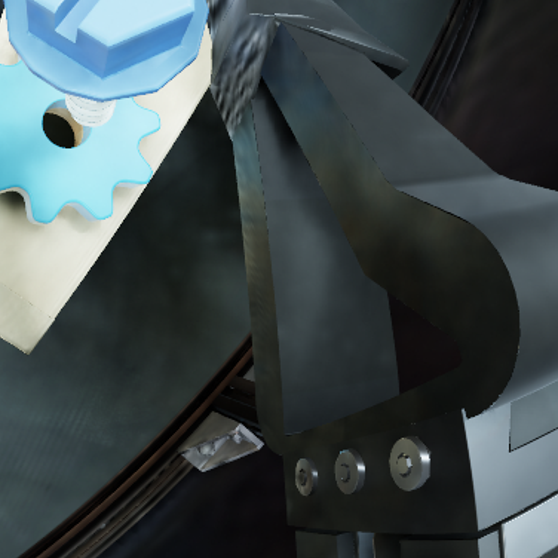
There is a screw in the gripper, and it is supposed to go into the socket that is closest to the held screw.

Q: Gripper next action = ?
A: Swing the screw's tail end 12° right and 5° toward the bottom of the picture, pivoting on its leading end. Move the screw 2.7 mm left and 1.0 mm toward the bottom of the picture. Then guide it straight in.
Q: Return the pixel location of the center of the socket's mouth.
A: (67, 123)
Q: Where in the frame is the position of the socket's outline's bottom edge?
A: (66, 148)
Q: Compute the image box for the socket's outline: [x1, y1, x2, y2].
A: [42, 99, 91, 148]
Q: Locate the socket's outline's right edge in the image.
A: (91, 125)
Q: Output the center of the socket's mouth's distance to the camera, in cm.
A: 14.4 cm
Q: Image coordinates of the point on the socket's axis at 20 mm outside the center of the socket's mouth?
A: (87, 103)
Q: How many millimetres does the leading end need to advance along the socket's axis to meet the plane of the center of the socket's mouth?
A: 14.3 mm
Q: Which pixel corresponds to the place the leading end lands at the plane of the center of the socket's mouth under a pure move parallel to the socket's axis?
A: (77, 120)
